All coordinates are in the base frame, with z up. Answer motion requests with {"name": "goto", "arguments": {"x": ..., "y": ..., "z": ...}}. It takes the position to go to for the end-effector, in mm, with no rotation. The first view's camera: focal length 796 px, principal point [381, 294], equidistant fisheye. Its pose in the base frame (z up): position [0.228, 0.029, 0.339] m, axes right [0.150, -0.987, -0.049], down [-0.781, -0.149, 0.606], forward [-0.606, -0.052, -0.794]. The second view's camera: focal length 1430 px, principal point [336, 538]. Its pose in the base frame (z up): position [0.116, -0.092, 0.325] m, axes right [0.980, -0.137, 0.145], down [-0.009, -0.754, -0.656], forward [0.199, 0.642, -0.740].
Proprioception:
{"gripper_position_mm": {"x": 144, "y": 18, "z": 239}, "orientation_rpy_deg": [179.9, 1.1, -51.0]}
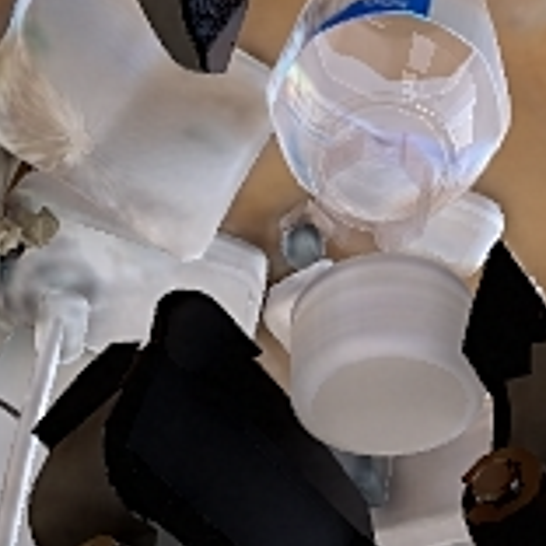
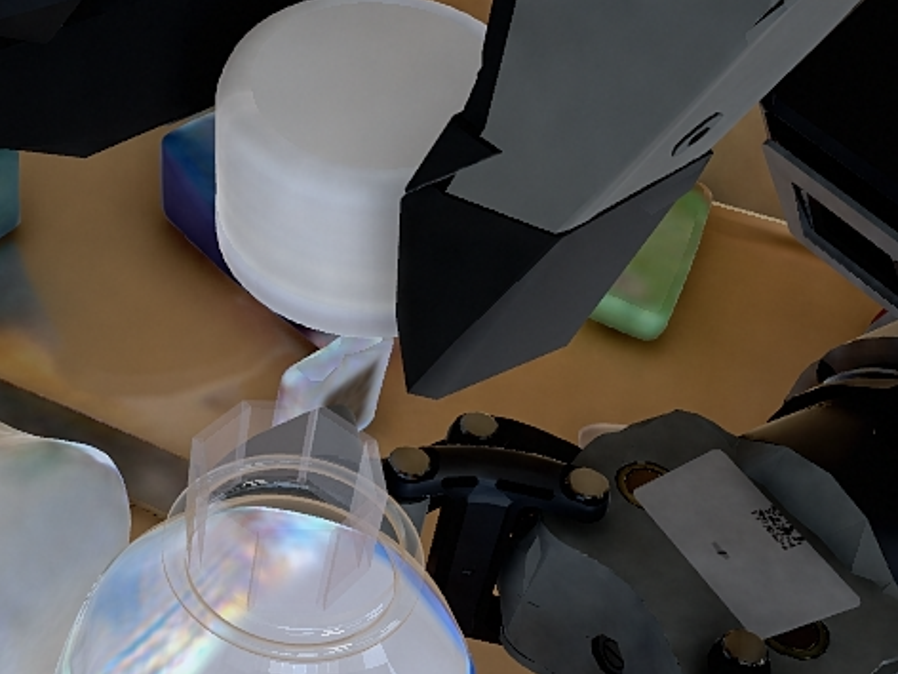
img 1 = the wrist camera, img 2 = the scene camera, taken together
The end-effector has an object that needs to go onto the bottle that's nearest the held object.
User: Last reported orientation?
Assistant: [179.9, 1.1, -51.0]
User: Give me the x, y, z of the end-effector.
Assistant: {"x": 144, "y": 18, "z": 239}
